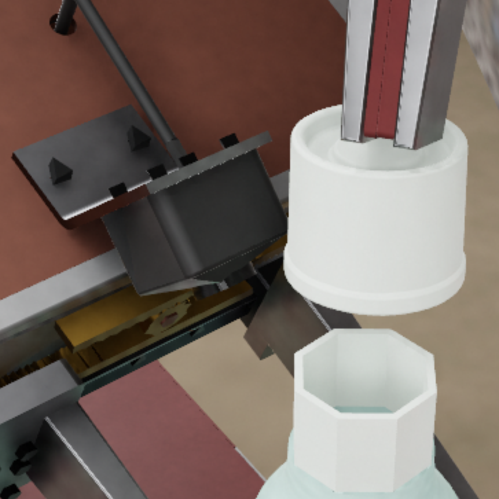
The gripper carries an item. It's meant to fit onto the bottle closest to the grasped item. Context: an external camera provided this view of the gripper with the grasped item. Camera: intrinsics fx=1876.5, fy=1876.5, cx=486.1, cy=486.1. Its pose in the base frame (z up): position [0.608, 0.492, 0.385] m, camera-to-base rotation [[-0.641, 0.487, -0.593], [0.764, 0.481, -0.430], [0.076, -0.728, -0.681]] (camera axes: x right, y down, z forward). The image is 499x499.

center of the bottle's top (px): [364, 372]
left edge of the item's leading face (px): [283, 272]
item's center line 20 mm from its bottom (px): [378, 170]
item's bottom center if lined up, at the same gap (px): [367, 323]
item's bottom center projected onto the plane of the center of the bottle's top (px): [372, 324]
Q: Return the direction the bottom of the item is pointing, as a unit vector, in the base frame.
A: [0.11, 0.10, -0.99]
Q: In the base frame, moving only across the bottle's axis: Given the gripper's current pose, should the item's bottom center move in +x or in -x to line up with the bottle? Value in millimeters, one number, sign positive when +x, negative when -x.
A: +10.6
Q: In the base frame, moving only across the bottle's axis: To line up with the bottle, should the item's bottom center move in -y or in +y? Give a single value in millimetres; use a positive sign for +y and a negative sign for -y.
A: +8.0
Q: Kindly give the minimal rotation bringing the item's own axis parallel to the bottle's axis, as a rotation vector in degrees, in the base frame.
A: [-6, 6, 0]
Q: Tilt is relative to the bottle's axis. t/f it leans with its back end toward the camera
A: false
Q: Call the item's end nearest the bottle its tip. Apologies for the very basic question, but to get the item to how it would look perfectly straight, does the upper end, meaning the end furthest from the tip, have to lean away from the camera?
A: No
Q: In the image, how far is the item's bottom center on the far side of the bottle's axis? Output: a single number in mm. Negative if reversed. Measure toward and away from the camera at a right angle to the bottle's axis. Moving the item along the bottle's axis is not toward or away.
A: +13.2
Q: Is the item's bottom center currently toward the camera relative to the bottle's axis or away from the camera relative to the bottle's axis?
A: away
